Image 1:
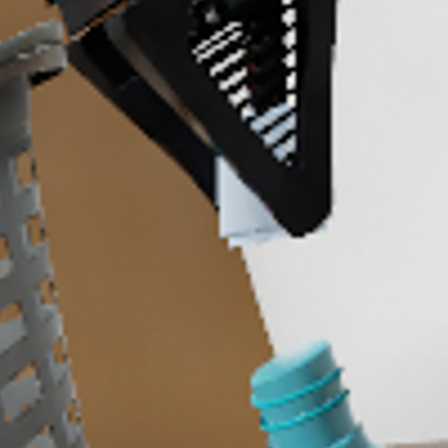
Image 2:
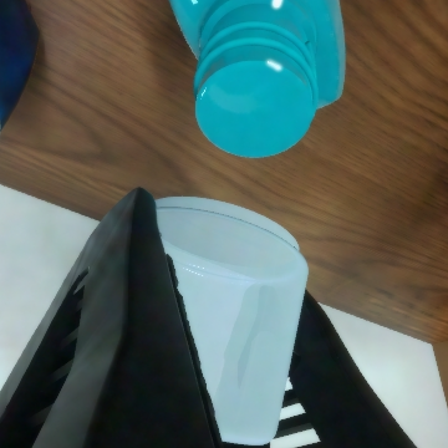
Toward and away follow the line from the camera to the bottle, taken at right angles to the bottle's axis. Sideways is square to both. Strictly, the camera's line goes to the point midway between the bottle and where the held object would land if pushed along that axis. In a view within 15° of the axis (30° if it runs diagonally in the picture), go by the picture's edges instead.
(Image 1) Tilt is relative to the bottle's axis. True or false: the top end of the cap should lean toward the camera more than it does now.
True

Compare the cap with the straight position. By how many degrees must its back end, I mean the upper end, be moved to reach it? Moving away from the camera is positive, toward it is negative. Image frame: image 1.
-5.8°

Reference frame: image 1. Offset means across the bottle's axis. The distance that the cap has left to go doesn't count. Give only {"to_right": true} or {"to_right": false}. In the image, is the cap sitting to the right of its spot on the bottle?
{"to_right": true}

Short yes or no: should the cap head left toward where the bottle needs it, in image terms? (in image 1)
Yes

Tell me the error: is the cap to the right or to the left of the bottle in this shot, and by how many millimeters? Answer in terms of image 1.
To the right, 6.4 millimeters

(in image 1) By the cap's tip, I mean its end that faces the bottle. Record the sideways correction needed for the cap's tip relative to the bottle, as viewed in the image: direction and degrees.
Right, 13.7°

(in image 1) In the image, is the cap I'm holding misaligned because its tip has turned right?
No

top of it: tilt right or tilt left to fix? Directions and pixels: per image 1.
left

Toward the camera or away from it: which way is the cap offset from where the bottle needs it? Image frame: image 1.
Away

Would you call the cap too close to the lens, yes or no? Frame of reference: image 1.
No
